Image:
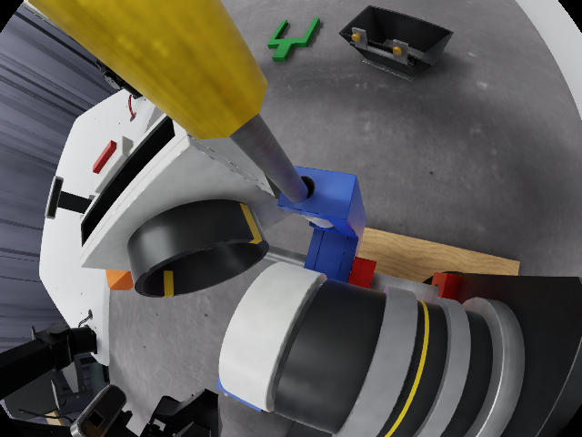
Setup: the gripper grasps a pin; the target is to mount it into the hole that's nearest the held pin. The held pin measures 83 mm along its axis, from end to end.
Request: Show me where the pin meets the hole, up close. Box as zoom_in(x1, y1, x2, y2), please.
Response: zoom_in(240, 140, 340, 240)
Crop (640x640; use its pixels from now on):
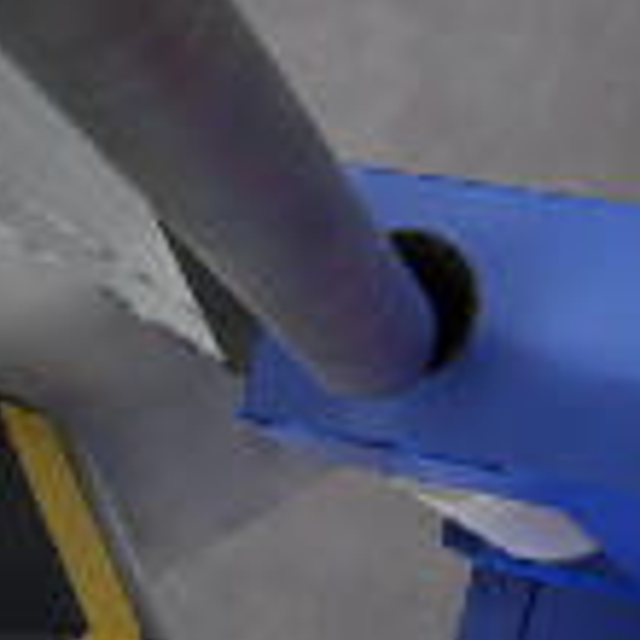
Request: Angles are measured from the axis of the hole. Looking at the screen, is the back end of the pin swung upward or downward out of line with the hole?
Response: upward
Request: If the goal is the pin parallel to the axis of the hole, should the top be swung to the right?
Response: no
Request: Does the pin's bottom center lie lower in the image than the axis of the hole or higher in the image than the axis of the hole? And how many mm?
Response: 3.7 mm lower
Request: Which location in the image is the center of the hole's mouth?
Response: (399, 306)
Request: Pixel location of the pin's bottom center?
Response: (391, 364)
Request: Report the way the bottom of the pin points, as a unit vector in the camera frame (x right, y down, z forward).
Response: [0.28, 0.22, 0.94]
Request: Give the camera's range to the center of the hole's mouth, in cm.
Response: 8.5 cm
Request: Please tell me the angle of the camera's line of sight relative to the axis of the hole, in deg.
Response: 25
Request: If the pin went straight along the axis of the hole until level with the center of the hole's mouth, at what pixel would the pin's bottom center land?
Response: (398, 370)
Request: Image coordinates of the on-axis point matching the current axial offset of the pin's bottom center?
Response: (392, 299)
